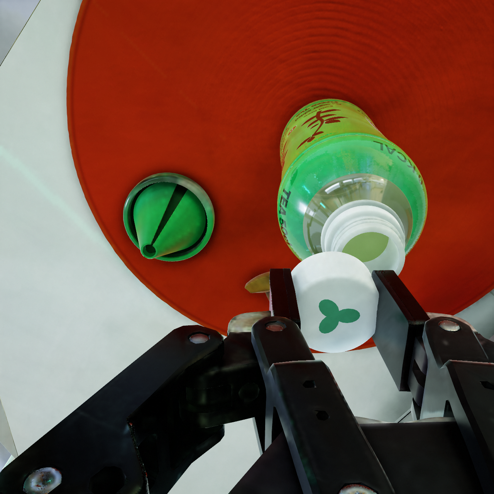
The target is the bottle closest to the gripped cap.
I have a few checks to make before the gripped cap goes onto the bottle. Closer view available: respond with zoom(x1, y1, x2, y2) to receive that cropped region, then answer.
zoom(190, 160, 420, 390)
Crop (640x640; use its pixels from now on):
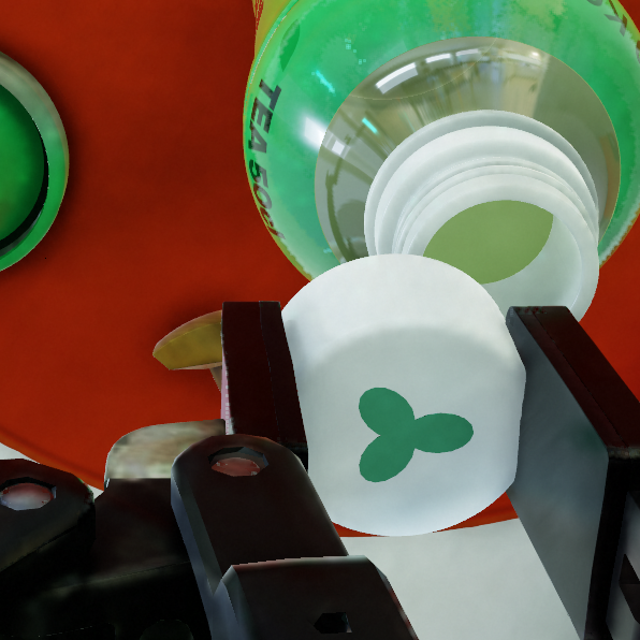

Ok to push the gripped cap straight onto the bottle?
Not yet. Swing the gripped cap's rear end 2.9 deg left and 4.2 deg to the near side, pivoting on its leading end. Shift the gripped cap 17 mm right and 1 mm to the near side. Then guide it straight on.
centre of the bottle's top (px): (500, 276)
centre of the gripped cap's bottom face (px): (385, 360)
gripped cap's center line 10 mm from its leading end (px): (398, 404)
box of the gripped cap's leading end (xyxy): [262, 250, 509, 462]
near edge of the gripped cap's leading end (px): (355, 255)
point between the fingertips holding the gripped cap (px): (393, 382)
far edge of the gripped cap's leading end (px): (414, 458)
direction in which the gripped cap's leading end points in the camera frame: [0.00, -0.44, 0.90]
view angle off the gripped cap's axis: 32.0 deg
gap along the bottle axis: 13 mm
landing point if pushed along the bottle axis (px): (377, 313)
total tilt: 5.1 deg
